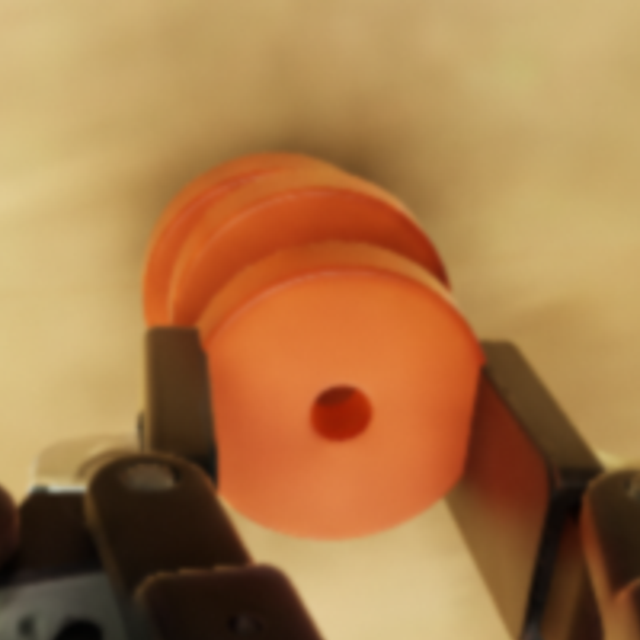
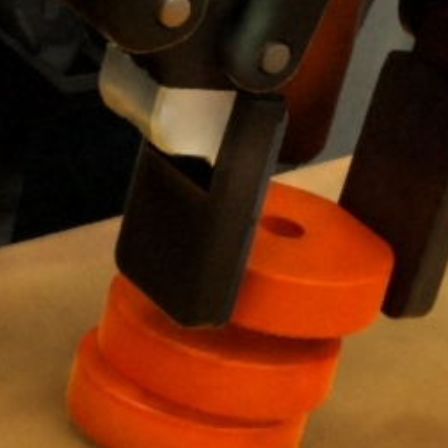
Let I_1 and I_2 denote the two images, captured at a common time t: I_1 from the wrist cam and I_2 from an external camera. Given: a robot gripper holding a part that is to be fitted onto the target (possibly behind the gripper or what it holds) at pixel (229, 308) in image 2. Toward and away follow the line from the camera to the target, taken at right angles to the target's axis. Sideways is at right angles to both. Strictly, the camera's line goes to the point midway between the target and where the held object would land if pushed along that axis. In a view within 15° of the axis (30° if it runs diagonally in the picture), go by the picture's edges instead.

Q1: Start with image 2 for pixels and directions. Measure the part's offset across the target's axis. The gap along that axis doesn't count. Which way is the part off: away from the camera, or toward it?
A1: toward
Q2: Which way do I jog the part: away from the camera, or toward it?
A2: away
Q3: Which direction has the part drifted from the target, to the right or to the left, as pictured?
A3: It has drifted to the right.
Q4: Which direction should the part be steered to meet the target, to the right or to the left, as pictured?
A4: It should be steered to the left.
